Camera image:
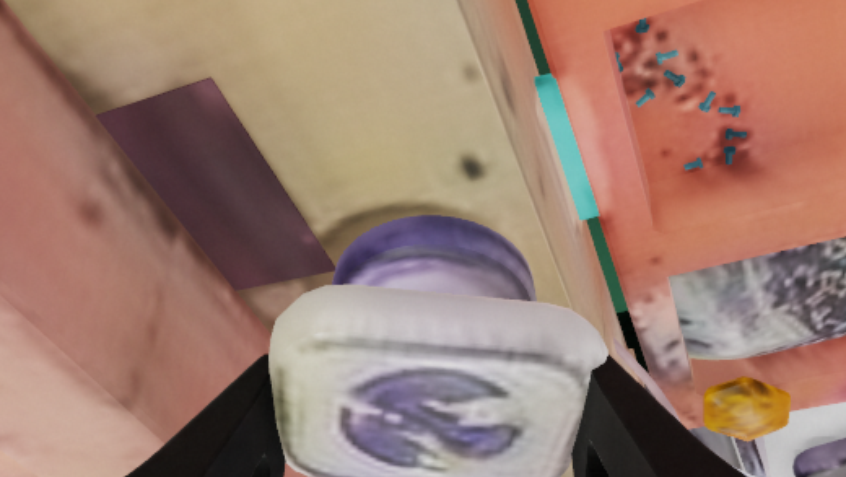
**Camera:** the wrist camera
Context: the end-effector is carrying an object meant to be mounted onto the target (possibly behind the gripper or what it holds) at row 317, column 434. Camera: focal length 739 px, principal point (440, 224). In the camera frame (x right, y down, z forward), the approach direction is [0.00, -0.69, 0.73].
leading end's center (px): (433, 368)
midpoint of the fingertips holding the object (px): (428, 378)
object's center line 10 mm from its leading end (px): (432, 424)
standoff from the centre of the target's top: 1.3 cm
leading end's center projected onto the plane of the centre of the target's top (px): (434, 303)
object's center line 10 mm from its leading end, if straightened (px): (432, 425)
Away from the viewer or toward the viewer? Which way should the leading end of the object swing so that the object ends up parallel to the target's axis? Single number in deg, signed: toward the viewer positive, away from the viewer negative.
1
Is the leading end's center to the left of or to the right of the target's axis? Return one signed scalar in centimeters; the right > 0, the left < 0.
0.0
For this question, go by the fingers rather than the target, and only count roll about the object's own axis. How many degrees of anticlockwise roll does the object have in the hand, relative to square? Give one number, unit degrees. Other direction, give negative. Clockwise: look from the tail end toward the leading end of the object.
-7
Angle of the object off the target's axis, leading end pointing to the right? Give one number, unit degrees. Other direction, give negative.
0
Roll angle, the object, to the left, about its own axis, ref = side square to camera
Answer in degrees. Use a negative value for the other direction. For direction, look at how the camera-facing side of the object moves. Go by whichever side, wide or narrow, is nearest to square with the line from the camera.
-6
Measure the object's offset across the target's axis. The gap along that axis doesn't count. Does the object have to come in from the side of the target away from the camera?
No
